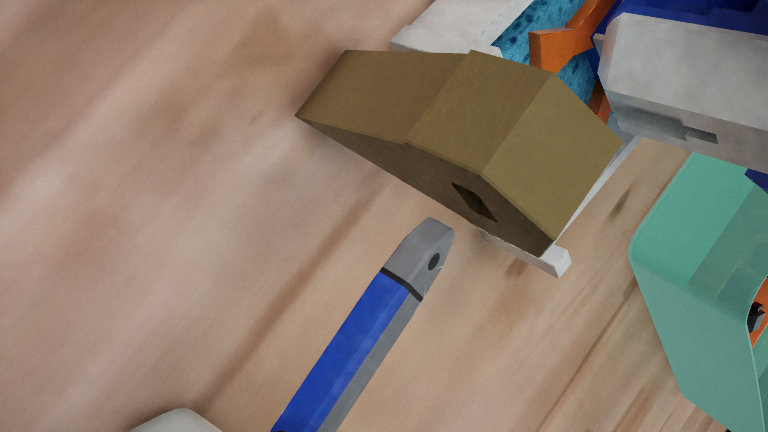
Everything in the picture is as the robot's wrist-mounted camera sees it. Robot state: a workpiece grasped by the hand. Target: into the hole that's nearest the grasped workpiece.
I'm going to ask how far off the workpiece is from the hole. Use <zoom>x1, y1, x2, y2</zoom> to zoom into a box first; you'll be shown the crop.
<zoom>240, 92, 580, 432</zoom>
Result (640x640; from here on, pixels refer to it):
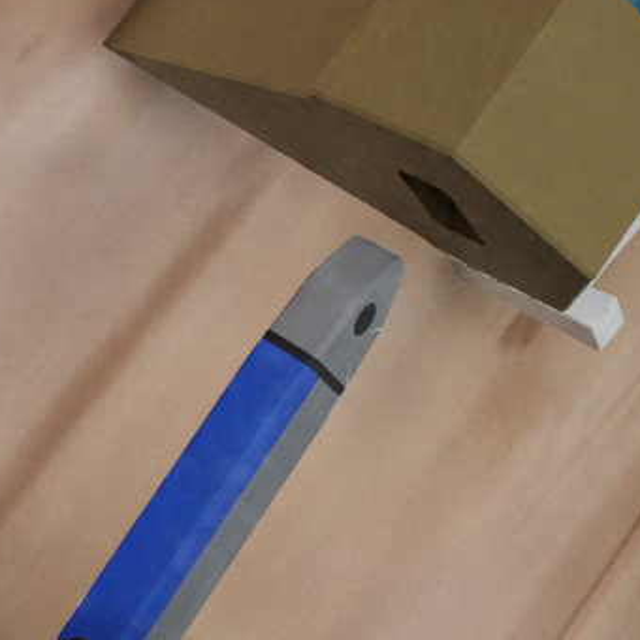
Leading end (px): (381, 248)
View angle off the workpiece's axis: 79 degrees

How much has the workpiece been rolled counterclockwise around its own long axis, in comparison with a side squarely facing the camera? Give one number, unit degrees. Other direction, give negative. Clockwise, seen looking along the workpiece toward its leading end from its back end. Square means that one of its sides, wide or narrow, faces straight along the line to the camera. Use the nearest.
25

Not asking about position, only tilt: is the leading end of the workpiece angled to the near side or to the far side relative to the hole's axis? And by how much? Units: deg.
Far side, 1 degree

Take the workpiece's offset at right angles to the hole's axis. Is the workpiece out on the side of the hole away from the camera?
Yes

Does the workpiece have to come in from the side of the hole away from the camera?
Yes

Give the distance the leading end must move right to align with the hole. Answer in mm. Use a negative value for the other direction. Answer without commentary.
2.7
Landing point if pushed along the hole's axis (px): (418, 197)
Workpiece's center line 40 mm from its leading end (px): (175, 556)

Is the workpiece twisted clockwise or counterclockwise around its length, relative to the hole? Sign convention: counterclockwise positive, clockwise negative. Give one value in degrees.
-12
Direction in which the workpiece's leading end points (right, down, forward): [0.56, -0.81, 0.16]

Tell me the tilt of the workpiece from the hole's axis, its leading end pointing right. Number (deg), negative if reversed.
-2

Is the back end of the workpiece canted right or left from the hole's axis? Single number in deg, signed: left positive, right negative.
-2
